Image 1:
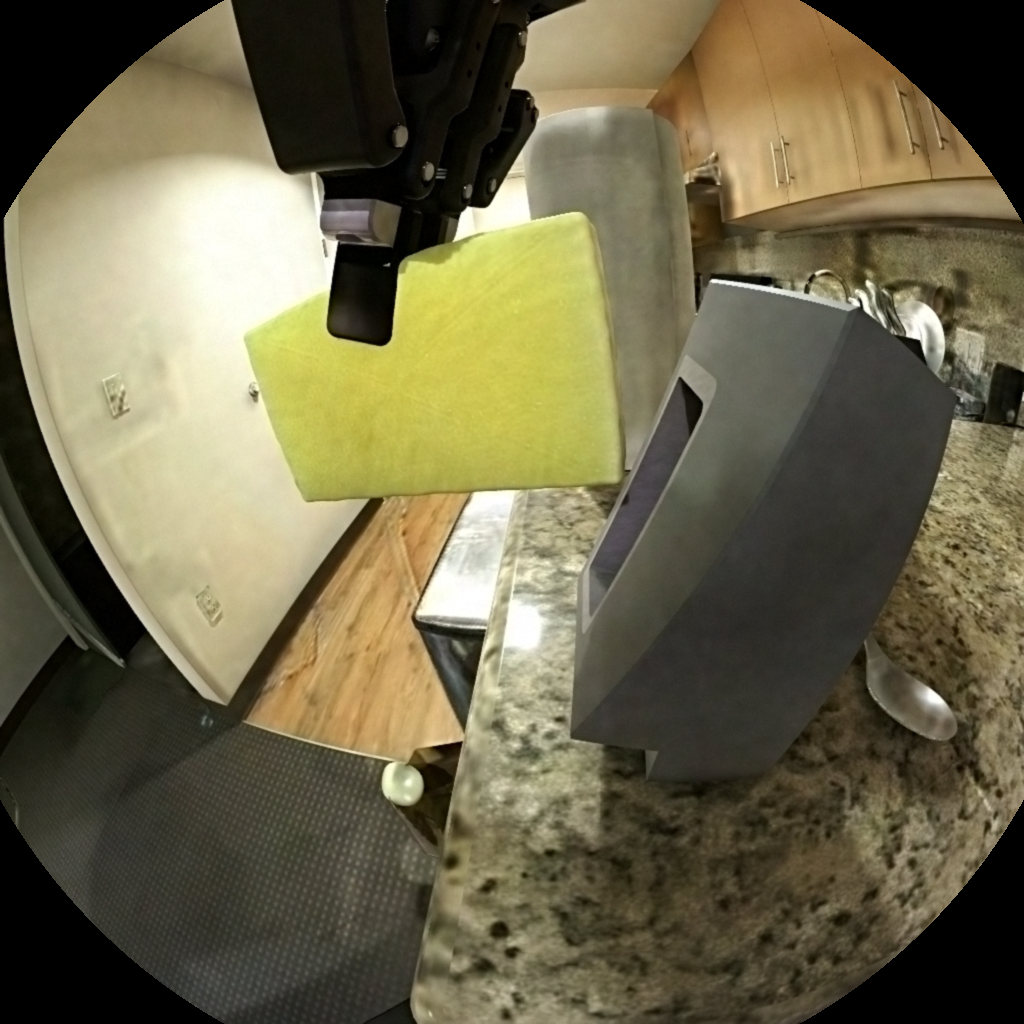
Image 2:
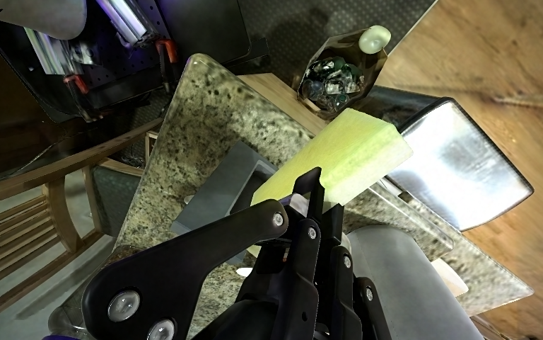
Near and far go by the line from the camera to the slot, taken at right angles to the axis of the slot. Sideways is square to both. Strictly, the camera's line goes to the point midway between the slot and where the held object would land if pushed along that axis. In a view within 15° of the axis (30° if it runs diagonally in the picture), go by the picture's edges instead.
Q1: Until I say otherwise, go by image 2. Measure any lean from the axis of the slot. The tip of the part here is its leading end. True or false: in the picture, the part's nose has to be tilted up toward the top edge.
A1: True

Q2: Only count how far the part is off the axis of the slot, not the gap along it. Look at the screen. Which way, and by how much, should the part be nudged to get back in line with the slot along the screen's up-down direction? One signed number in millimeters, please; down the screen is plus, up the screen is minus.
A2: -23.6 mm

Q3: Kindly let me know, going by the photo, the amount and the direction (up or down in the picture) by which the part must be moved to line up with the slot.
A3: Up, 23.6 mm

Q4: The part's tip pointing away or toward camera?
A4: toward

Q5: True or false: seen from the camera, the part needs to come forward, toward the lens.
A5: False
